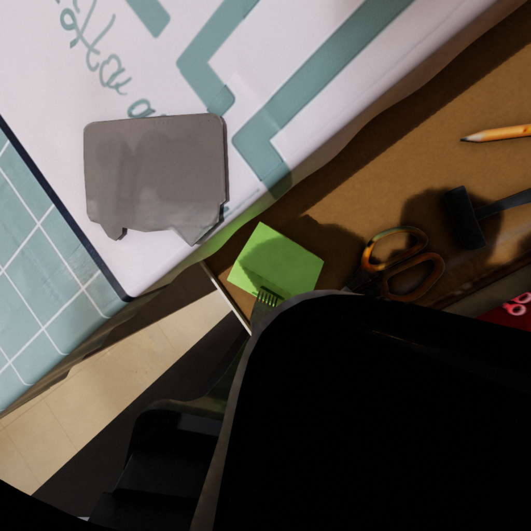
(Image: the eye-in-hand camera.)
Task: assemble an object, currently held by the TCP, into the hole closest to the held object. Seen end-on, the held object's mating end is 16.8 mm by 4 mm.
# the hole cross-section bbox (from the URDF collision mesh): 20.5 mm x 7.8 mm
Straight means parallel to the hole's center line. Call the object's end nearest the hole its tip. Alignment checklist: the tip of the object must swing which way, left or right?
right
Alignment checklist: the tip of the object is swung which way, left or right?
left
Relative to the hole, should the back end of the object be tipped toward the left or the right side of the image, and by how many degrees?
Toward the left side, 11 degrees
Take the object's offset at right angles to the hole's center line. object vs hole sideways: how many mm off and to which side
3 mm, left
